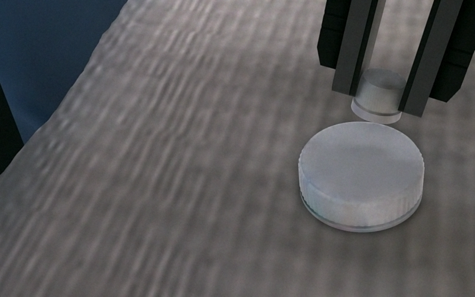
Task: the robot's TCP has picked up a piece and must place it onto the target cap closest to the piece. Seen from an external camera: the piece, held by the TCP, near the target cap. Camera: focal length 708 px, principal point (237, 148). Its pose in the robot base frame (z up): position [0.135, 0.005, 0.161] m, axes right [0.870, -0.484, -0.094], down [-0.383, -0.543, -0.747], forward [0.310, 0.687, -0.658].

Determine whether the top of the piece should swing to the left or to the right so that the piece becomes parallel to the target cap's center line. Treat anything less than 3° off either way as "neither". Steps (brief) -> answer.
Leading end at (375, 110)
10 mm back along its center line: (384, 79)
If it were straight, that would be at (377, 81)
The difference has a component of 7.1 px to the right
At about 3.71 px/mm, that's 7.1 / 3.71 = 1.9 mm
Its top leans asin(1.9 / 10) = 11° that way, so its leading end points to the left
So: Left
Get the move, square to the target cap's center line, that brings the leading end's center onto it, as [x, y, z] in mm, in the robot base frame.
[-1.4, 4.6, 0.0]
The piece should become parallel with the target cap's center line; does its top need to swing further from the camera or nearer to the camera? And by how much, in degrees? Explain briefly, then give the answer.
Leading end at (375, 110)
10 mm back along its center line: (384, 79)
If it were straight, that would be at (377, 81)
The difference has a component of 3.1 px further from the camera
At about 2.16 px/mm, that's 3.1 / 2.16 = 1.4 mm
Its top leans asin(1.4 / 10) = 8° that way, so its leading end points nearer to the camera
So: Nearer, 8°
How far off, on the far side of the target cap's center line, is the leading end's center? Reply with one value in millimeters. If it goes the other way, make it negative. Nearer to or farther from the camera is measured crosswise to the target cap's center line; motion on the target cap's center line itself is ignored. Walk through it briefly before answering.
Leading end at (375, 110), target cap at (360, 158)
Gap along the axis ≈ 21.0 mm
Pushed straight on, it lands at (373, 164)
Its miss has a component of 6.0 px nearer to the camera
Scale that way ≈ 2.22 px/mm
Offset = 6.0 / 2.22 = 2.7 mm
So: -2.7
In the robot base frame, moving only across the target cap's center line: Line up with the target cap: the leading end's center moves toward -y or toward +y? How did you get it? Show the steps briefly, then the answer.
Move to the right ≈ -4.0 mm, along [0.79, -0.62, 0.00]
Move further from the camera ≈ 2.7 mm, along [0.62, 0.79, 0.00]
y: -4.0 × -0.62 + 2.7 × 0.79 = 4.6 mm
So: +y
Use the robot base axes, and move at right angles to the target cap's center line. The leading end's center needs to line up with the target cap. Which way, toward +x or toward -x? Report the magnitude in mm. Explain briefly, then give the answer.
Move to the right ≈ -4.0 mm, along [0.79, -0.62, 0.00]
Move further from the camera ≈ 2.7 mm, along [0.62, 0.79, 0.00]
x: -4.0 × 0.79 + 2.7 × 0.62 = -1.5 mm
So: -x, 1.5 mm
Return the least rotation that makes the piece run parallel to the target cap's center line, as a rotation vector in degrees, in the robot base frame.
[0, -14, 0]
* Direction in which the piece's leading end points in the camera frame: [-0.12, 0.81, 0.57]
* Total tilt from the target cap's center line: 14°
